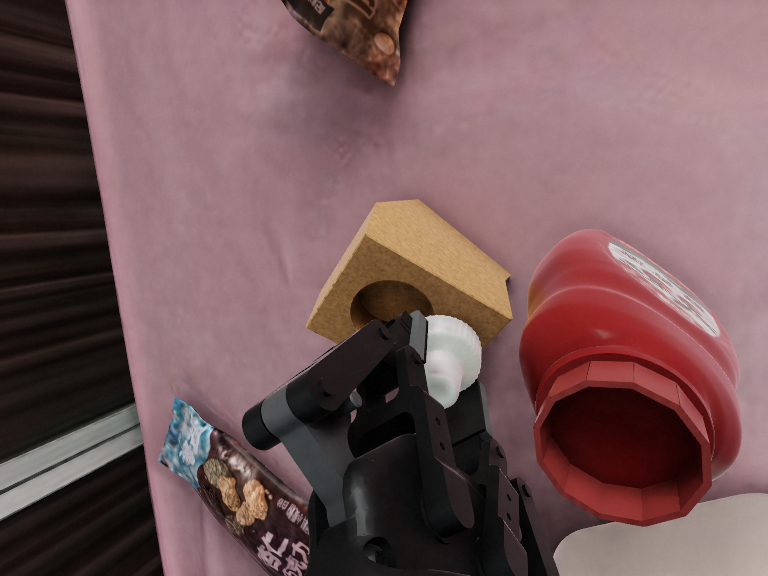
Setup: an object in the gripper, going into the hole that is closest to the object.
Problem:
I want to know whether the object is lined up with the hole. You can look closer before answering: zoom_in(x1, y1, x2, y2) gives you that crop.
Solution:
zoom_in(300, 150, 620, 470)
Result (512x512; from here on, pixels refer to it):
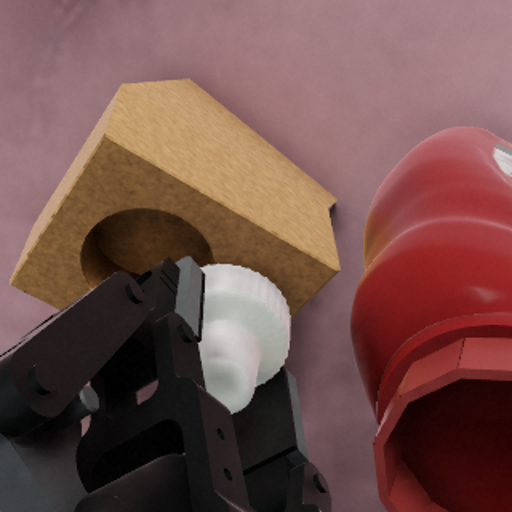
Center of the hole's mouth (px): (146, 265)
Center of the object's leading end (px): (225, 315)
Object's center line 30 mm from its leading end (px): (218, 381)
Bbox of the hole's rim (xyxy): [80, 208, 214, 316]
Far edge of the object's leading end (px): (218, 363)
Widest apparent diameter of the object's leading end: 128 px
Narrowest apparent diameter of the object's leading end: 101 px
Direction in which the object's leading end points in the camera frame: [0.18, -0.49, 0.85]
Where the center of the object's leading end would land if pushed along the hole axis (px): (225, 310)
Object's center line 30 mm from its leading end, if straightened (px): (224, 387)

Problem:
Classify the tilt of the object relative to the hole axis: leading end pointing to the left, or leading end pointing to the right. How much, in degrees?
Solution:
Right, 3°

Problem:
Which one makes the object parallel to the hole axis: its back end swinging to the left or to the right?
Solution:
Right

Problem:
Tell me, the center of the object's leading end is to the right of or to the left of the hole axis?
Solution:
Right

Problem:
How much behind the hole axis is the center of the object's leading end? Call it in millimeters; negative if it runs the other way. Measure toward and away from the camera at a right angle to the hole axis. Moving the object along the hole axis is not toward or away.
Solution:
15
